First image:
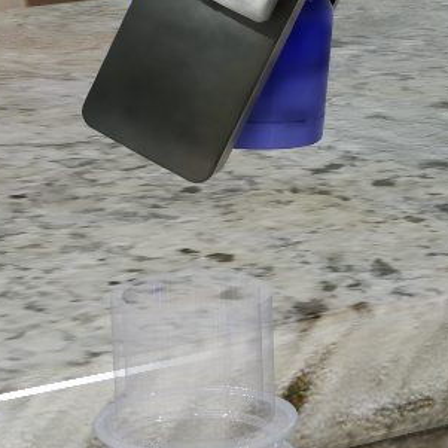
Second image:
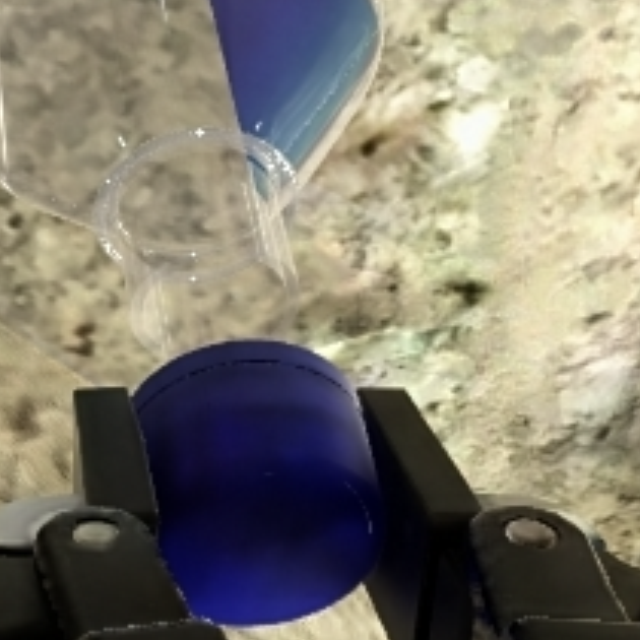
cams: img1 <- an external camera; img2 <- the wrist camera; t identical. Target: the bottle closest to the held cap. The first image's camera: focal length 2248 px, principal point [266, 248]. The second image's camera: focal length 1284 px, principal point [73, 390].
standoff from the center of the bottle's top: 26.2 mm
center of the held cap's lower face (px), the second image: [238, 427]
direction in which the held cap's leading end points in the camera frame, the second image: [-0.03, -0.69, 0.72]
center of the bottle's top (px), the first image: [191, 293]

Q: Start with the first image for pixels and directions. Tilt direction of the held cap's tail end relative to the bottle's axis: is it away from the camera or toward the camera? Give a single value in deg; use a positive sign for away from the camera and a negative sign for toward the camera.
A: +1
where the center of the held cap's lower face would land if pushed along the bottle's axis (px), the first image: [226, 292]
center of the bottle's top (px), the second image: [214, 308]
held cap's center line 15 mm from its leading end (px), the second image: [253, 515]
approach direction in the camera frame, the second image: [-0.07, -0.77, 0.63]
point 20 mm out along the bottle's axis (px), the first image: [186, 168]
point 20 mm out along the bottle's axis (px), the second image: [235, 415]
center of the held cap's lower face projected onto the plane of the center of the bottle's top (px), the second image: [211, 283]
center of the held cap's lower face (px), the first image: [220, 127]

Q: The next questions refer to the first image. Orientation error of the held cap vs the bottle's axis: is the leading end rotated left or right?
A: left

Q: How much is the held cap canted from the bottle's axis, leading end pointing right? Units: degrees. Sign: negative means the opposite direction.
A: -7

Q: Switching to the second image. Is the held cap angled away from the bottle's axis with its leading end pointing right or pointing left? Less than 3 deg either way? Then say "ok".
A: ok
